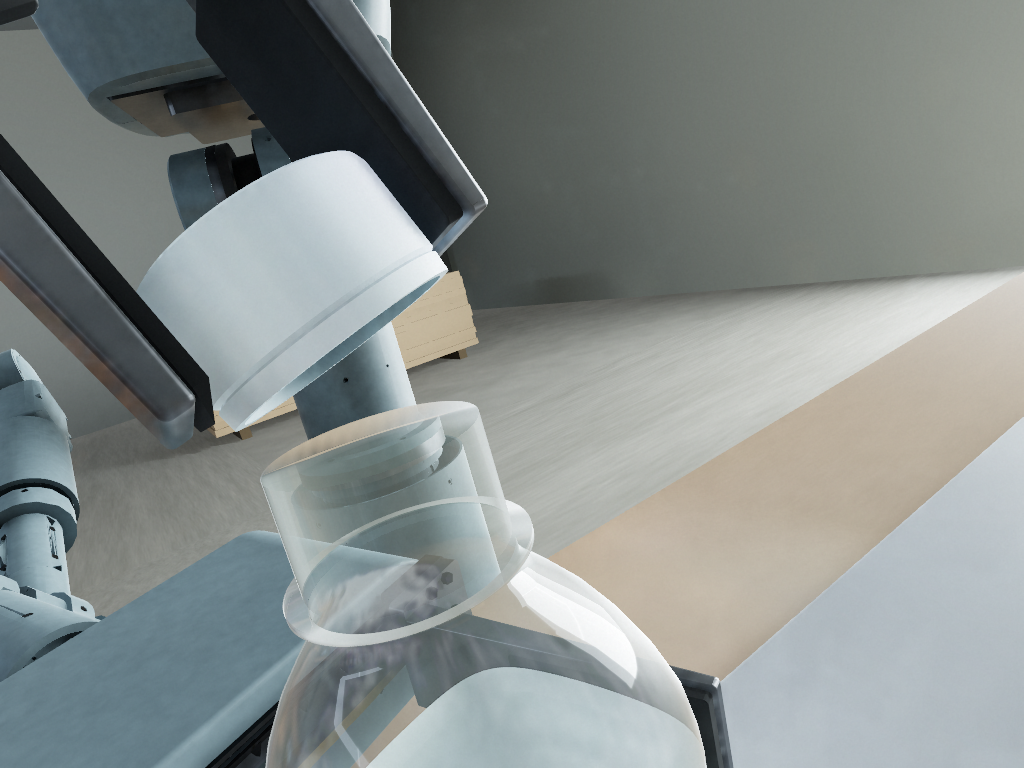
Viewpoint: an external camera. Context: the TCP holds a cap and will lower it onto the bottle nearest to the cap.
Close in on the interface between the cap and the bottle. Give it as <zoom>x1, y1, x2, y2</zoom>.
<zoom>60, 150, 530, 620</zoom>
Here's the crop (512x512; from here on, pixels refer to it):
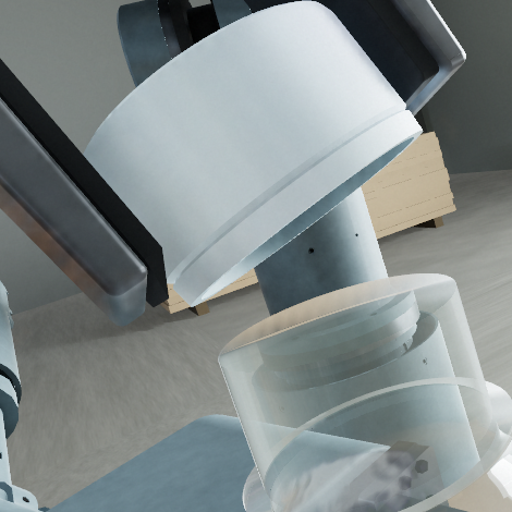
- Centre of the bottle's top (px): (340, 315)
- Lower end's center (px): (311, 216)
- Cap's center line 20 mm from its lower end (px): (211, 93)
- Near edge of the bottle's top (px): (351, 349)
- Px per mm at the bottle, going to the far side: 1.8
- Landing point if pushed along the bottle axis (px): (343, 314)
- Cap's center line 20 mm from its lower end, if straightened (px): (262, 64)
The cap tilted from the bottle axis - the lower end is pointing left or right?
Right
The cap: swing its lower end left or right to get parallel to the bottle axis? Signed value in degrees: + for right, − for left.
-21
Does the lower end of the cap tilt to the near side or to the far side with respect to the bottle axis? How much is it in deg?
Near side, 9°
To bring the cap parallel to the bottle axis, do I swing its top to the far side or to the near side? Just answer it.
Near side
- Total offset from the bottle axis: 0.4 mm
